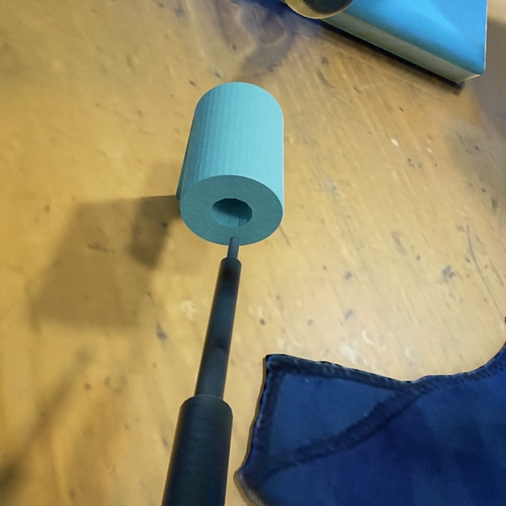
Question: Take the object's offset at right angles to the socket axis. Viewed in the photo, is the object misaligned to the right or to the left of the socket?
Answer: Right
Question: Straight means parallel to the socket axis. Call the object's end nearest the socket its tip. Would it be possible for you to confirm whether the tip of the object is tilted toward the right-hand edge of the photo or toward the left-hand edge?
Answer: It is tilted toward the right-hand edge.
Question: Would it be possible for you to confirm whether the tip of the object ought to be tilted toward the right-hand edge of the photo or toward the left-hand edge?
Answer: It ought to be tilted toward the left-hand edge.
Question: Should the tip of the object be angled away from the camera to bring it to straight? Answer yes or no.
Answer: no
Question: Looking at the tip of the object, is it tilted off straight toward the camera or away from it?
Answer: Away
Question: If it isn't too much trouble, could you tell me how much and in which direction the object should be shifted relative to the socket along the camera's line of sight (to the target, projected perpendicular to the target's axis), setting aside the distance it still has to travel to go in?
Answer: 3.6 mm toward the camera
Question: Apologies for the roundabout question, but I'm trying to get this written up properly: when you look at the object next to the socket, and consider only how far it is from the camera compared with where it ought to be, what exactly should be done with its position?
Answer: Move it closer to the camera
